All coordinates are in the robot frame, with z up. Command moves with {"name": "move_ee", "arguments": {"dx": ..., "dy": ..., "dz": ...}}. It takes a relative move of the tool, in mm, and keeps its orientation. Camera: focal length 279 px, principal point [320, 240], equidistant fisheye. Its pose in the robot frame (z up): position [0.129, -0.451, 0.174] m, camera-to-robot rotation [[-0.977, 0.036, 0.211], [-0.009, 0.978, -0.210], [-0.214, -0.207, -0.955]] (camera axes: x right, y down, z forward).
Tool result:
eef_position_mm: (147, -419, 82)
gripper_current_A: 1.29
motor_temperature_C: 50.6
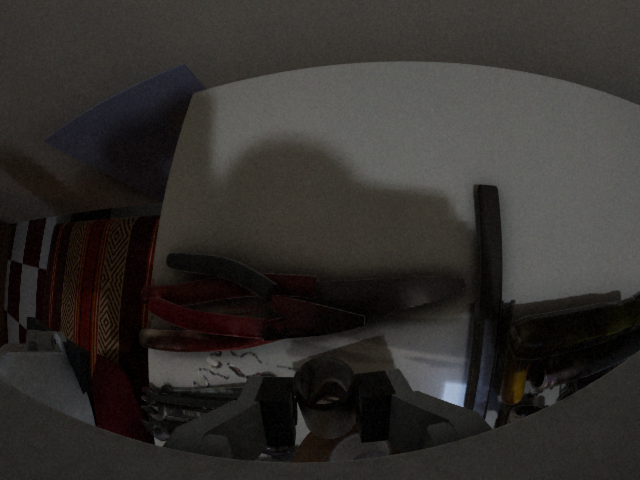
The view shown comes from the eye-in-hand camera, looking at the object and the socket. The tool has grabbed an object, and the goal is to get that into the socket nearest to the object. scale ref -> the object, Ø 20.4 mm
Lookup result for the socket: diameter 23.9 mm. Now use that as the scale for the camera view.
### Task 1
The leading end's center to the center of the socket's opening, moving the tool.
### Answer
{"name": "move_ee", "arguments": {"dx": -12, "dy": 16, "dz": 4}}

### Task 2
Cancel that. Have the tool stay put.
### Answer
{"name": "move_ee", "arguments": {"dx": 0, "dy": 0, "dz": 0}}
